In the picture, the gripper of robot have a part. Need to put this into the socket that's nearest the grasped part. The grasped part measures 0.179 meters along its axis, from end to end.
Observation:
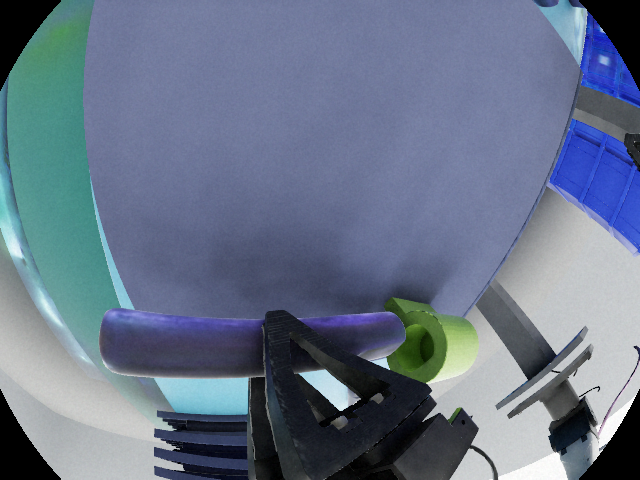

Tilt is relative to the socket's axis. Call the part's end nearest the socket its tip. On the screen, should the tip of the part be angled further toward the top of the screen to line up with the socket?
No
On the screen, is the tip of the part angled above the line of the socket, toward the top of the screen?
Yes
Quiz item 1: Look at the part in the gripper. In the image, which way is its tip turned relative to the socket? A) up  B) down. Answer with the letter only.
A
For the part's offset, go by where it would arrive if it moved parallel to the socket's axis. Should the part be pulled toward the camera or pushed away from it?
pulled
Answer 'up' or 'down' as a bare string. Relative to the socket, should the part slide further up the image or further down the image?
down
